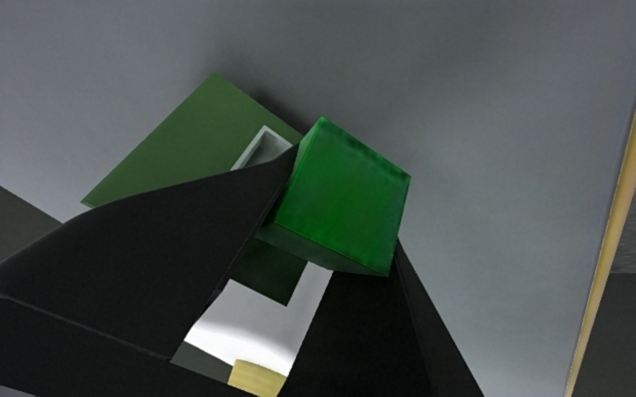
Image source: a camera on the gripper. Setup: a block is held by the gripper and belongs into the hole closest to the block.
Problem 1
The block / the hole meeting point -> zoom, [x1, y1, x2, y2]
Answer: [140, 30, 430, 320]
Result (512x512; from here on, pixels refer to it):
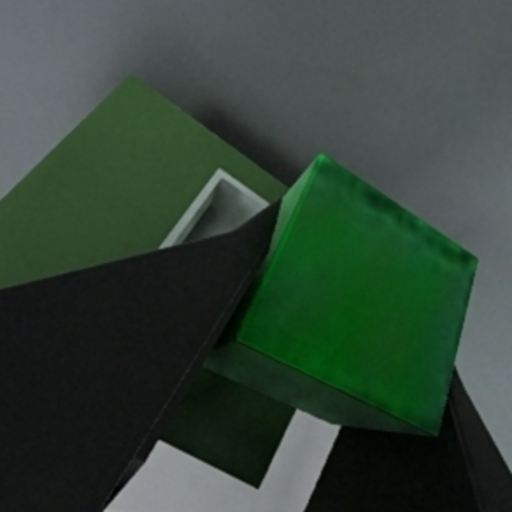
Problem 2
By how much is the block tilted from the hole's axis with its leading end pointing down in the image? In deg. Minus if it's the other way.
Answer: -1
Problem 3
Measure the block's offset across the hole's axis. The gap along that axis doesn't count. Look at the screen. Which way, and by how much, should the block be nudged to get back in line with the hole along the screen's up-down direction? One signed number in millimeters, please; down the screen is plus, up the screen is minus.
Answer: -14.6 mm
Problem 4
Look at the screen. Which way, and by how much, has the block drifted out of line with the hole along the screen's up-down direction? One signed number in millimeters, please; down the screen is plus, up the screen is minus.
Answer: +14.6 mm
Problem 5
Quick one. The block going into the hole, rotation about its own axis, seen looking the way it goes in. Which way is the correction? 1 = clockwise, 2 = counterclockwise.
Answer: 1
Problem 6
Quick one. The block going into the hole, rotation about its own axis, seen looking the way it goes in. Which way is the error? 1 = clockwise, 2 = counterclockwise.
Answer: 2
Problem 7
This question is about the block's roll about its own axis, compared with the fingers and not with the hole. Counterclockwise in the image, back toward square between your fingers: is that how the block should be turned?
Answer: No
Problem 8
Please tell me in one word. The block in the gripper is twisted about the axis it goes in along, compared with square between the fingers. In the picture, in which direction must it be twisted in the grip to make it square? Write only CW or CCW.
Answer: CW
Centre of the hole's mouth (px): (250, 272)
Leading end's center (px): (293, 326)
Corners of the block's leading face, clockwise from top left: (255, 229), (374, 298), (332, 425), (190, 361)
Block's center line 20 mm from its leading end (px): (328, 312)
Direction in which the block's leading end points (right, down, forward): [-0.43, 0.21, 0.88]
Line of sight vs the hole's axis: 24 degrees
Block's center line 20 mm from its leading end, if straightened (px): (328, 310)
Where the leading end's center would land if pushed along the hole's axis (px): (287, 329)
